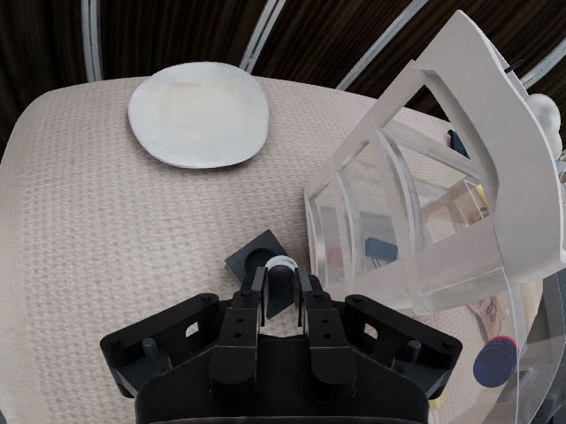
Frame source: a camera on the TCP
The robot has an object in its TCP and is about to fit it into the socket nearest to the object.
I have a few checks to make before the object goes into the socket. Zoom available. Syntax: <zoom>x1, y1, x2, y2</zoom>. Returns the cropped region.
<zoom>210, 200, 350, 340</zoom>
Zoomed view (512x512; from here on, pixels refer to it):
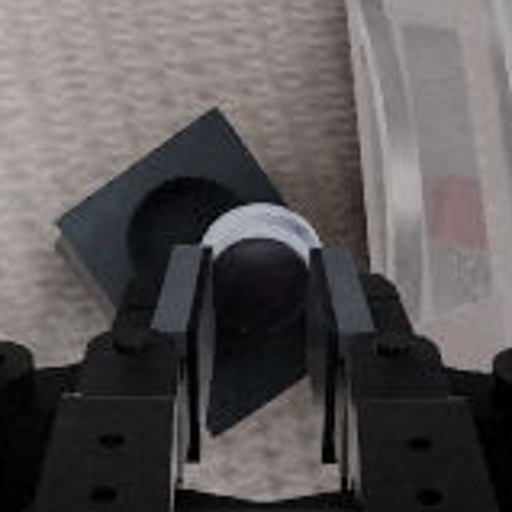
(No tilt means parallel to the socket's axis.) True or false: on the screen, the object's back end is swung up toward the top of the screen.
False
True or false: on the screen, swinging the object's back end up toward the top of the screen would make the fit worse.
False
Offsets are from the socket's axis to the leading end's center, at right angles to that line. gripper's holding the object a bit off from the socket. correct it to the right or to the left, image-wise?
to the left
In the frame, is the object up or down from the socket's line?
It's down from the line in the frame.
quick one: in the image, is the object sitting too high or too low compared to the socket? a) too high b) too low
b
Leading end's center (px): (260, 258)
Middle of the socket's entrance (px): (190, 241)
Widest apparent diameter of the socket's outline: 131 px
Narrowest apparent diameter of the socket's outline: 128 px
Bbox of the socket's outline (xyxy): [126, 177, 256, 305]
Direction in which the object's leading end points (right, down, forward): [-0.01, -0.23, 0.97]
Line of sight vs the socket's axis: 7°
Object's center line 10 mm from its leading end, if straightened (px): (261, 265)
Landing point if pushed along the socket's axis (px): (260, 252)
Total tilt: 20°
